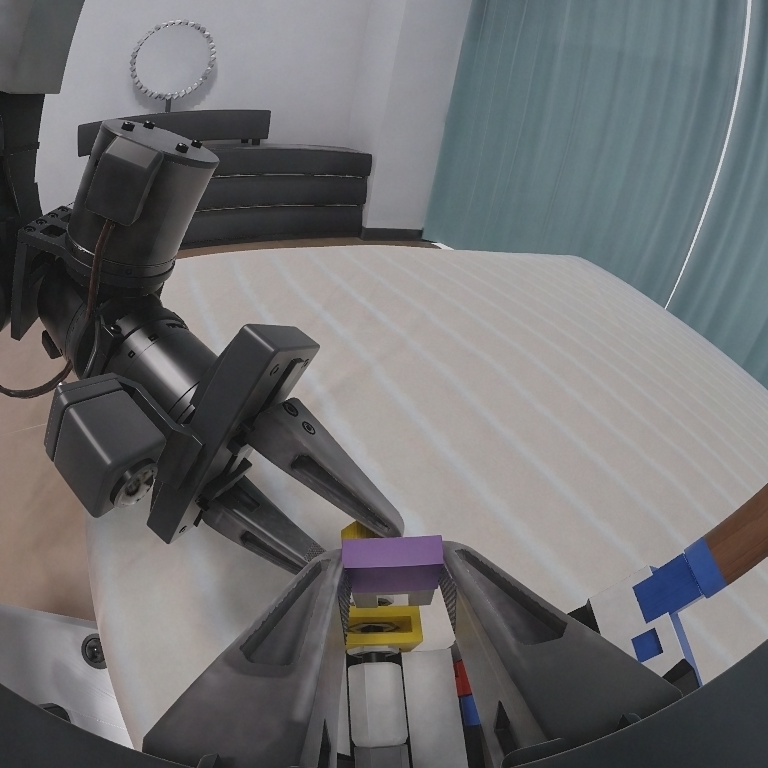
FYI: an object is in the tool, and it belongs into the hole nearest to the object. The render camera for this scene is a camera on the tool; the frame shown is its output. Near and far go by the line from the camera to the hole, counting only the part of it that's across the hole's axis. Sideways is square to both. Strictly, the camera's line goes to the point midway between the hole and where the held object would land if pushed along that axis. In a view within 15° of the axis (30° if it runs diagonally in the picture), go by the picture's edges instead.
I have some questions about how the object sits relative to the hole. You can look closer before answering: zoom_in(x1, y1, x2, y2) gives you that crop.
zoom_in(300, 500, 470, 670)
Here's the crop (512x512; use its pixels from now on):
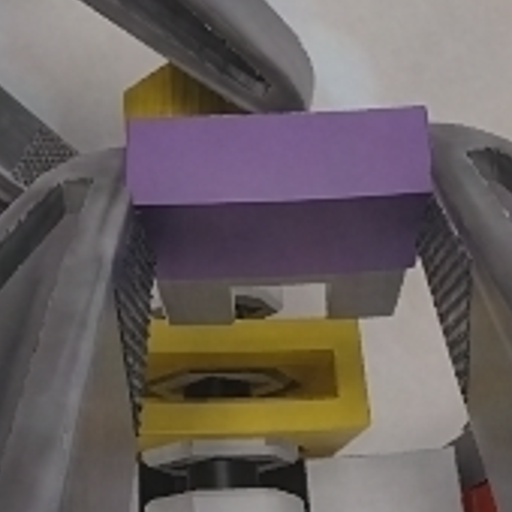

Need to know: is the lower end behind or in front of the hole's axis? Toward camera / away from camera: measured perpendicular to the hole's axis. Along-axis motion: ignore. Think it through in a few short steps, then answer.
Lower end at [280, 315], hole at [235, 377]
Gap along the axis ≈ 15.7 mm
Pushed straight in, it lands at [255, 353]
Its miss has a component of 30.2 px away from the viewer
Scale that way ≈ 7.58 px/mm
Offset = 30.2 / 7.58 = 4.0 mm
Final answer: behind

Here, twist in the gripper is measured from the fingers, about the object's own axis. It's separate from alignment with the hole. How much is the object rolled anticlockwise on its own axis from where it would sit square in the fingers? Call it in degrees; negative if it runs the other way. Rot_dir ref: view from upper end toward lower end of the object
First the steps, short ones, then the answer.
Across its lower end, its midline runs from [177, 318] to [383, 309]
Square in the fingers, that would run from [177, 320] to [383, 306]
So it's rolled about 2° clockwise
Final answer: -2

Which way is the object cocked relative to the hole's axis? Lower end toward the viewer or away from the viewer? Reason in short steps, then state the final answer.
Lower end at [280, 315]
30 mm back along its center line: [279, 215]
If it were straight, that would be at [346, 210]
The difference has a component of 34.8 px toward the viewer
At about 10.03 px/mm, that's 34.8 / 10.03 = 3.5 mm
Its upper end leans asin(3.5 / 30) = 7° that way, so its lower end points away from the viewer
Final answer: away

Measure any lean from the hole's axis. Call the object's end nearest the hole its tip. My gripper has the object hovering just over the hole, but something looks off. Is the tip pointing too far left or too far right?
Too far right.

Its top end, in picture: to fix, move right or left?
right

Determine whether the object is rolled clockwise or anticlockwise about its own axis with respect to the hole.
clockwise

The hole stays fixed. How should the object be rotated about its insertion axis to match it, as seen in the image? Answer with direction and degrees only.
counterclockwise 2 degrees
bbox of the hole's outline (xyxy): [130, 350, 339, 401]
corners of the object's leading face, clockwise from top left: [177, 306], [382, 298], [384, 320], [177, 329]
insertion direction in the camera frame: [-0.17, 0.78, 0.60]
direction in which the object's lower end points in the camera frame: [0.02, 0.78, 0.63]
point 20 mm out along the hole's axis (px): [266, 329]
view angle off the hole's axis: 18 deg
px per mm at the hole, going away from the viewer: 7.6
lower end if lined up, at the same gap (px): [258, 341]
